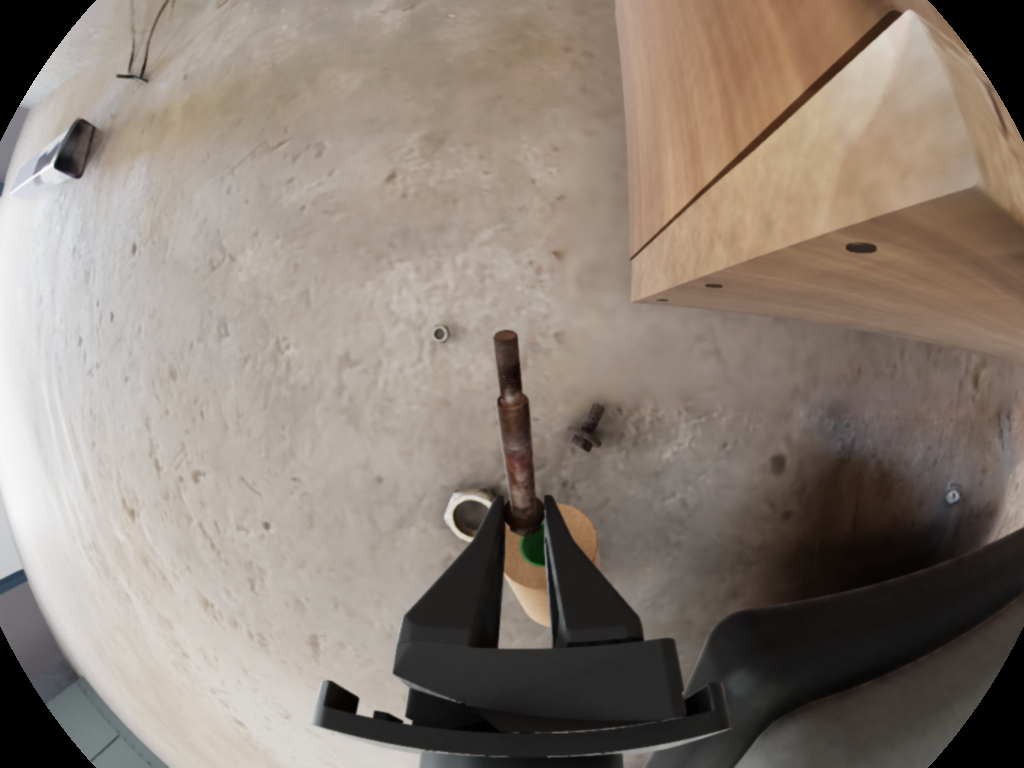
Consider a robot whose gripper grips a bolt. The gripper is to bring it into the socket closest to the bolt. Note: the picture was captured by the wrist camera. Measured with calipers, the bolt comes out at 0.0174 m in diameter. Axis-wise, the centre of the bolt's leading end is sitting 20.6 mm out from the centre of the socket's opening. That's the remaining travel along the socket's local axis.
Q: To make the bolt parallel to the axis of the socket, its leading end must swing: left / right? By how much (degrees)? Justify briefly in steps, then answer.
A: Leading end at (525, 524)
50 mm back along its center line: (516, 443)
If it were straight, that would be at (497, 445)
The difference has a component of 19.0 px right
At about 2.97 px/mm, that's 19.0 / 2.97 = 6.4 mm
Its back end leans asin(6.4 / 50) = 7° that way, so its leading end points left
Final answer: Right, 7 degrees
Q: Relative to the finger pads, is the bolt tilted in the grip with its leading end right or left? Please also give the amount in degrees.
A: Right, 2 degrees
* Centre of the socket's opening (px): (545, 543)
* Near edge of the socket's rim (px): (552, 563)
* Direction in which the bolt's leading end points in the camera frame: [0.08, 0.80, 0.59]
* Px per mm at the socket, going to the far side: 1.8
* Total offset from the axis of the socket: 5.9 mm
